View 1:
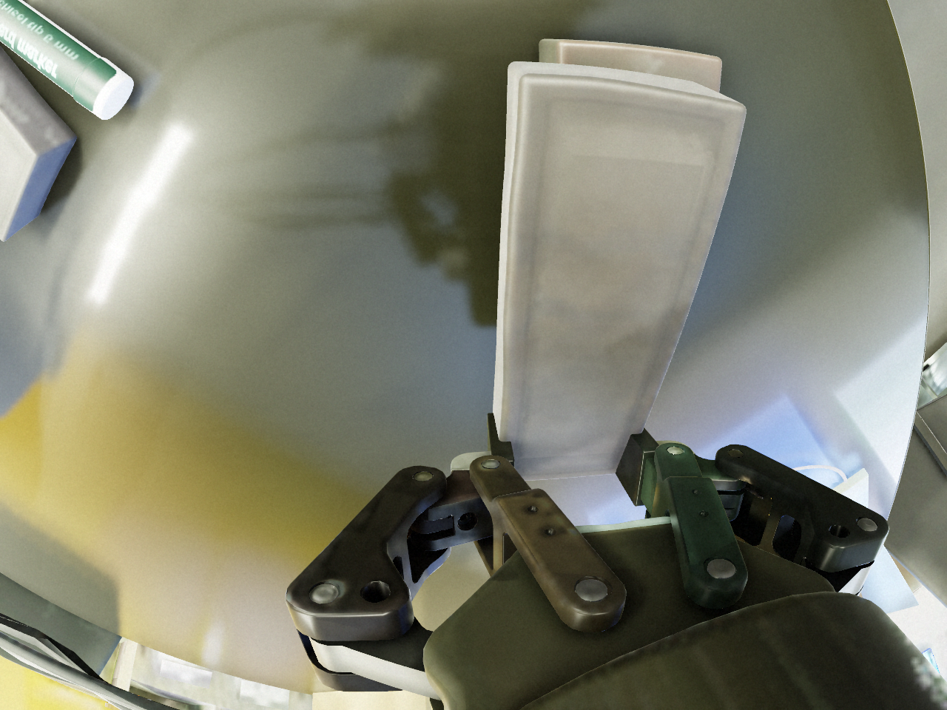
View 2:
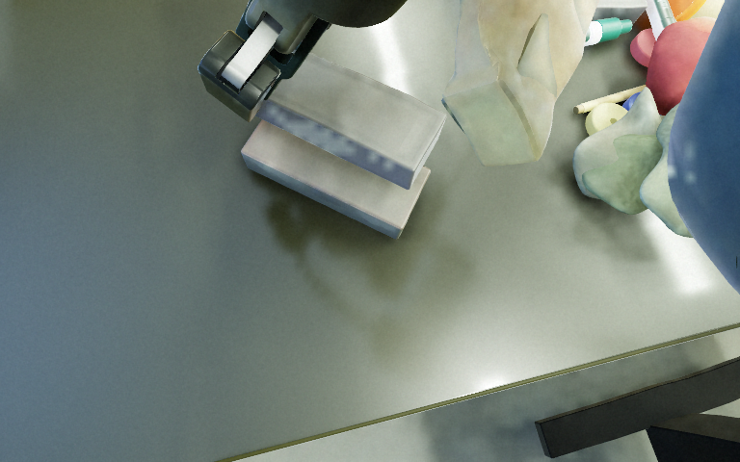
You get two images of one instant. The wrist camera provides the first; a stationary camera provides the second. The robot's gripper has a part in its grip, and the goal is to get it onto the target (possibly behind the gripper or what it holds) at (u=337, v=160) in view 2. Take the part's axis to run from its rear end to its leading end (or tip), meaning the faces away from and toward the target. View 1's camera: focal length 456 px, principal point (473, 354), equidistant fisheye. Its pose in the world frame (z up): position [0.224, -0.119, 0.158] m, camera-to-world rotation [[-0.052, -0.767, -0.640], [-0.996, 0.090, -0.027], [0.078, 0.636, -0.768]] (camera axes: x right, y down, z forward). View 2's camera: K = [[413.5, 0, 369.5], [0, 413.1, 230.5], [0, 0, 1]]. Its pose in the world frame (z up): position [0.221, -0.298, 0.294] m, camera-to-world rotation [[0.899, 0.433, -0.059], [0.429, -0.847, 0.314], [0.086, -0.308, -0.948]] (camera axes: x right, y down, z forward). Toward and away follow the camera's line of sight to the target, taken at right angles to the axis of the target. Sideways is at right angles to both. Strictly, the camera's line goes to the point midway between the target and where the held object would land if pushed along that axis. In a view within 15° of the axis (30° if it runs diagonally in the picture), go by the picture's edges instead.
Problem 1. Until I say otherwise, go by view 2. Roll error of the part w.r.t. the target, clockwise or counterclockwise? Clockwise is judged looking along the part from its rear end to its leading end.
Clockwise
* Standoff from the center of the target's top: 11 mm

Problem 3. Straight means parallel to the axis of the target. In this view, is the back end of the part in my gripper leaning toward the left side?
Yes
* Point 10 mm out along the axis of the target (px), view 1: (642, 257)
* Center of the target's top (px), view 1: (630, 242)
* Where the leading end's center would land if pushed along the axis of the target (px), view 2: (338, 132)
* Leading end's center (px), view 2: (338, 123)
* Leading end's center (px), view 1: (577, 288)
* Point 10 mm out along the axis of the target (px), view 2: (337, 153)
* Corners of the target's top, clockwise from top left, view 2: (276, 96), (432, 168), (403, 230), (239, 151)
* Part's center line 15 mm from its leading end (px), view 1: (588, 320)

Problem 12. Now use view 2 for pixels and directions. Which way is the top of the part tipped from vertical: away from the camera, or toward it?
away
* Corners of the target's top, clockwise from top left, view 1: (556, 39), (724, 57), (664, 377), (545, 390)
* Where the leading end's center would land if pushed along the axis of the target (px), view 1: (568, 270)

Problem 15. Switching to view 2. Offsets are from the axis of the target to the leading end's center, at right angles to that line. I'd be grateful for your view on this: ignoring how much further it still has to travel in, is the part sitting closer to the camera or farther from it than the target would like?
farther

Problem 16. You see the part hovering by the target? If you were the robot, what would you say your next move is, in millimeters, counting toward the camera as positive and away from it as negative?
+22 mm

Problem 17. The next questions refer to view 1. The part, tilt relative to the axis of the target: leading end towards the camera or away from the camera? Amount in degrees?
1° towards
